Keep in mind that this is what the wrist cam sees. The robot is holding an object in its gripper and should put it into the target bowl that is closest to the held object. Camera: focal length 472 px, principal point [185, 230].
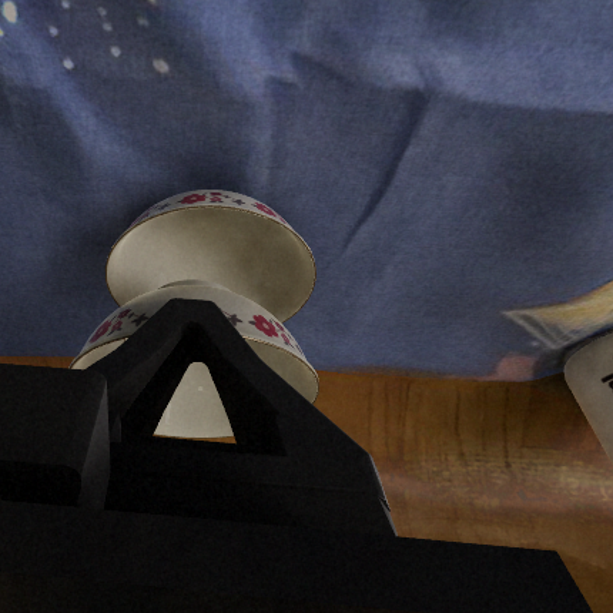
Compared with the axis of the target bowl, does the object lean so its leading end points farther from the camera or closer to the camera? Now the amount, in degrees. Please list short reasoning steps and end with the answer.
Leading end at [193, 306]
30 mm back along its center line: [192, 374]
If it were straight, that would be at [192, 372]
The difference has a component of 2.2 px farther from the camera
At about 1.33 px/mm, that's 2.2 / 1.33 = 1.7 mm
Its back end leans asin(1.7 / 30) = 3° that way, so its leading end points closer to the camera
Answer: Closer, 3°

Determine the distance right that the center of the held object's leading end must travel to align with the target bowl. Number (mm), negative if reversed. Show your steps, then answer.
Leading end at [193, 306], target bowl at [209, 283]
Gap along the axis ≈ 12.2 mm
Pushed straight in, it lands at [194, 283]
Its miss has a component of 14.9 px left
Scale that way ≈ 2.29 px/mm
Offset = 14.9 / 2.29 = 6.5 mm
Answer: +6.5
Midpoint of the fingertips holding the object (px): [196, 311]
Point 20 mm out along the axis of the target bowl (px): [209, 322]
